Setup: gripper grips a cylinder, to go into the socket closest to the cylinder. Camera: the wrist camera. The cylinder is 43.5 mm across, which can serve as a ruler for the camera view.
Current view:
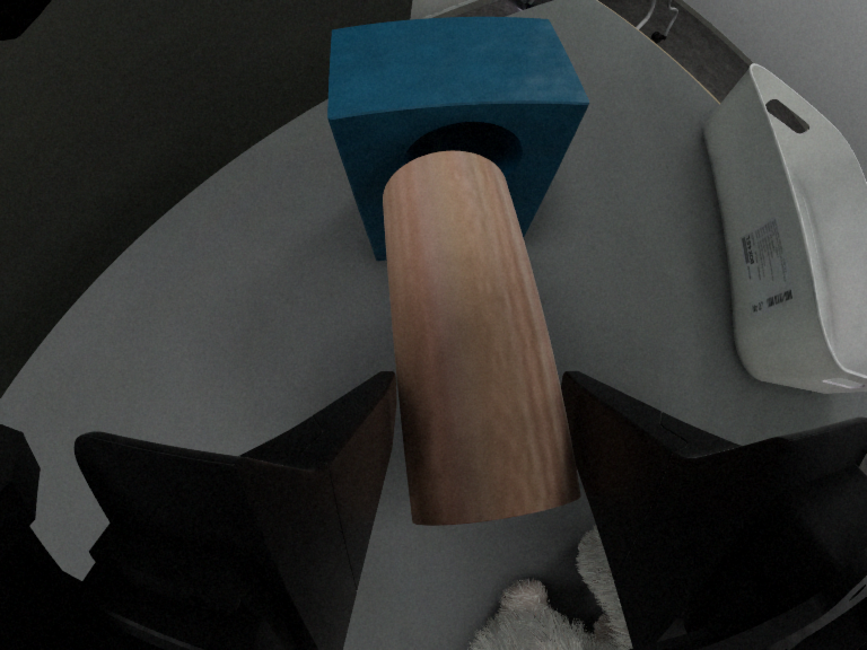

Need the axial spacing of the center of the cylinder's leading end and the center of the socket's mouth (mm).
15.7 mm
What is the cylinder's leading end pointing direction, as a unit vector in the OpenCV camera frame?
[-0.12, -0.91, 0.40]
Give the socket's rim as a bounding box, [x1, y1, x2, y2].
[402, 121, 522, 192]
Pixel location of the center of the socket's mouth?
(463, 161)
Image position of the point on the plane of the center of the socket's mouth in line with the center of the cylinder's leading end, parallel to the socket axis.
(439, 160)
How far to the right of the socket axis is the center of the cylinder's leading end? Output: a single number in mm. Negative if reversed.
-8.6
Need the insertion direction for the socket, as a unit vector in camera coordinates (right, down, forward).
[-0.12, -0.97, 0.22]
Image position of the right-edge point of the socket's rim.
(522, 153)
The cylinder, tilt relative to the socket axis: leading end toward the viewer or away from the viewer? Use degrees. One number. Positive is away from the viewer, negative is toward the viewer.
11
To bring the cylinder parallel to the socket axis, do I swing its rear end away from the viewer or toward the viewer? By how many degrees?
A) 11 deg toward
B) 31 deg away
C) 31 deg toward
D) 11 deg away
D
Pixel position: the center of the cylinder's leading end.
(445, 196)
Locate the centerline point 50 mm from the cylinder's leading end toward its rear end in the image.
(468, 327)
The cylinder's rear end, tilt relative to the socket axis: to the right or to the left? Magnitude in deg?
right, 2 deg
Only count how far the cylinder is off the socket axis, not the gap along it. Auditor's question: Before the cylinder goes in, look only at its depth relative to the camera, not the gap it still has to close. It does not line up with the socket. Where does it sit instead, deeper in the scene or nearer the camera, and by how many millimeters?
Nearer the camera, 2.8 mm
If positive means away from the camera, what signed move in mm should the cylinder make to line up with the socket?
+2.8 mm
